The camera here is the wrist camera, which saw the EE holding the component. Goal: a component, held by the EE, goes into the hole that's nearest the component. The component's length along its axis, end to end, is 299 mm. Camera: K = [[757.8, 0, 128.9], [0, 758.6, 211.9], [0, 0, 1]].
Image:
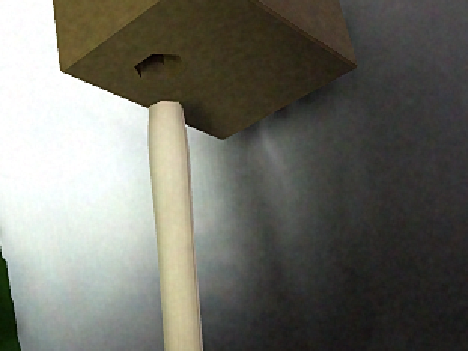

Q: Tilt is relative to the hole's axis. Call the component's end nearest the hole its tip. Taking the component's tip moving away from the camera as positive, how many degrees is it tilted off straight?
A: -4°
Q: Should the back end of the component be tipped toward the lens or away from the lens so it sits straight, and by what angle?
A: Toward the lens, 4°
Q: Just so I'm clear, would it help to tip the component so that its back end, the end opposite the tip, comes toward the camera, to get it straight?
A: Yes
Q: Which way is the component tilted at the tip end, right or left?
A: Right
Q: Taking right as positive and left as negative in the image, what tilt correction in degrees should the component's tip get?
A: -5°
